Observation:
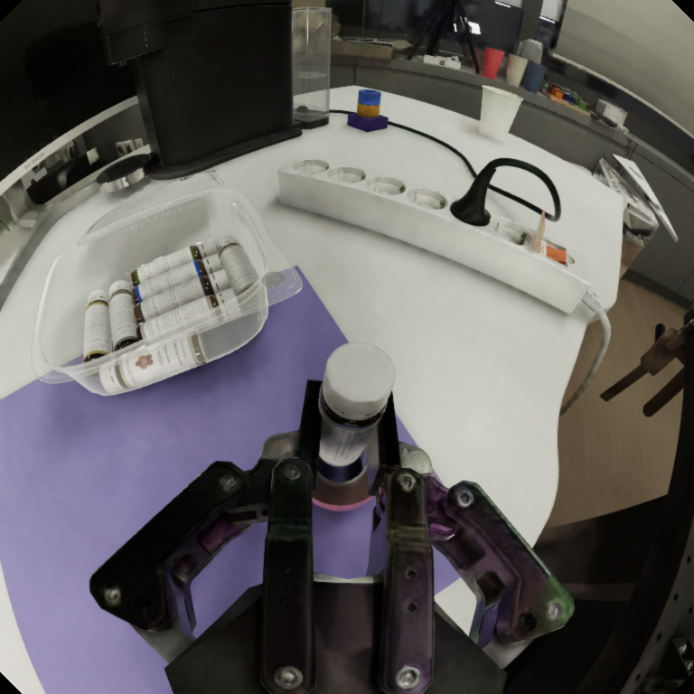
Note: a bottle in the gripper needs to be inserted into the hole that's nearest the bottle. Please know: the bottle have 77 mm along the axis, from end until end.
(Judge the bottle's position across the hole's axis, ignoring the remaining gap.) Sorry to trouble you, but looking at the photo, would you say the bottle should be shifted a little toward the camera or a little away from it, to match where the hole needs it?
toward

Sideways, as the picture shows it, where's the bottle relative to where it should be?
Too far left

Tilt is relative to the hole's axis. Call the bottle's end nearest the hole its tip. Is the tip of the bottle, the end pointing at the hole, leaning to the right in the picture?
No
